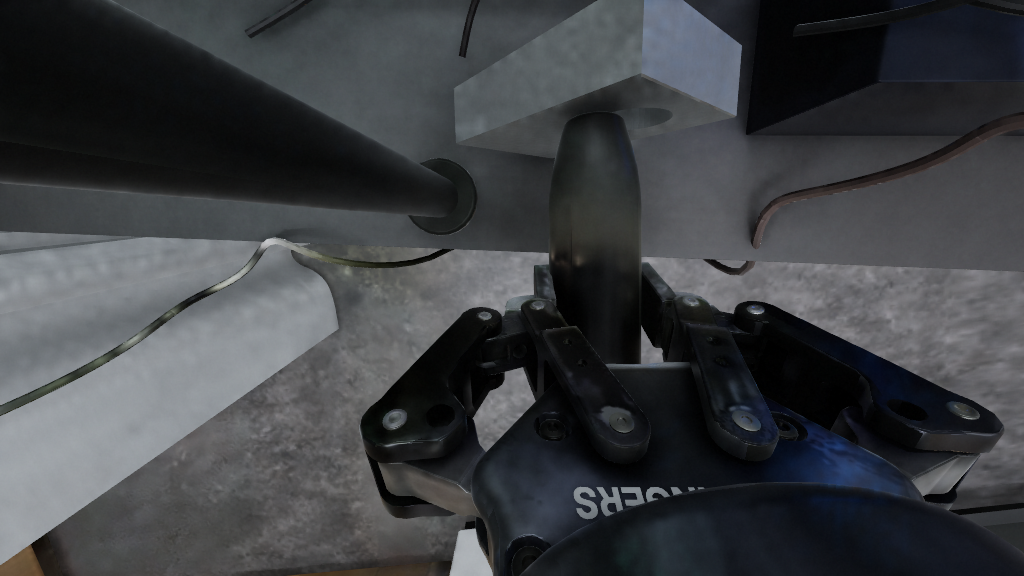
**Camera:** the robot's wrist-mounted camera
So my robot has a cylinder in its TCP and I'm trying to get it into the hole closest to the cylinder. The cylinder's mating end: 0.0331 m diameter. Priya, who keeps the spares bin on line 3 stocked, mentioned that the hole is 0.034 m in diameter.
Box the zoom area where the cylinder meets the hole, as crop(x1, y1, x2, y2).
crop(370, 30, 790, 450)
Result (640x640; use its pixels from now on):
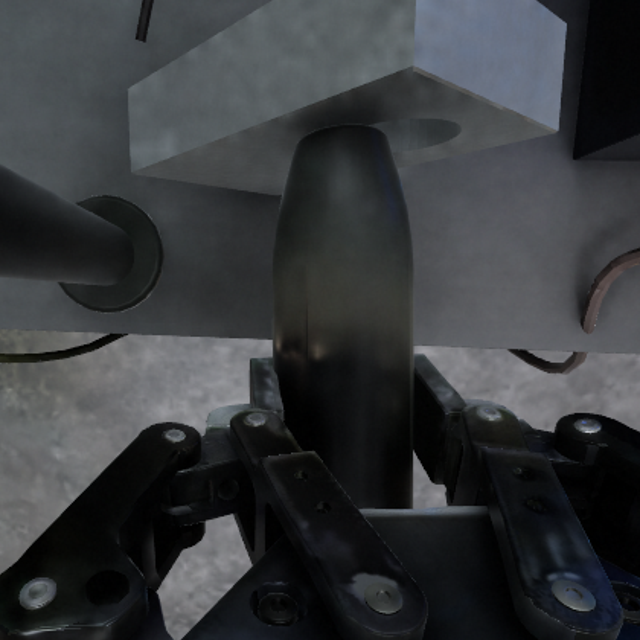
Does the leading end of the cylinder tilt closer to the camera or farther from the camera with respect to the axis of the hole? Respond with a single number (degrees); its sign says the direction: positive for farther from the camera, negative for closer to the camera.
5
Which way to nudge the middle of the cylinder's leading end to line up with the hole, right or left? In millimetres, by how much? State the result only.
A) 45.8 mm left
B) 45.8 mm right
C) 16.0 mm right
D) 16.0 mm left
C
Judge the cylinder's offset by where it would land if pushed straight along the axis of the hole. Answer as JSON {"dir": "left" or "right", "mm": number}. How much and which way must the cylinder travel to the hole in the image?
{"dir": "right", "mm": 16.0}
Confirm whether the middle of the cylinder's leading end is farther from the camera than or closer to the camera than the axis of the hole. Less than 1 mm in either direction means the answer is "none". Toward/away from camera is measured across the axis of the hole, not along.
closer
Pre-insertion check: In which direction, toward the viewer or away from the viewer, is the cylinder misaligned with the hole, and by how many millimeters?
Toward the viewer, 14.9 mm
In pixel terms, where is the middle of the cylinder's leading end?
(340, 139)
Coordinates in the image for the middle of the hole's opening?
(398, 137)
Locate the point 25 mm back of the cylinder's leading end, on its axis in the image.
(340, 231)
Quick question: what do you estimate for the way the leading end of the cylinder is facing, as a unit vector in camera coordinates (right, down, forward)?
[-0.02, -1.00, -0.07]
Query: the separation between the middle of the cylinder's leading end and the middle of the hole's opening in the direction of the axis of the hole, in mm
3.2
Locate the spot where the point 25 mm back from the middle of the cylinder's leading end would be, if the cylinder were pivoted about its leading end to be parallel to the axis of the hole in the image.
(338, 233)
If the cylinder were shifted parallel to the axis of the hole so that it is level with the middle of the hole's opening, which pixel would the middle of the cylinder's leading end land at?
(340, 127)
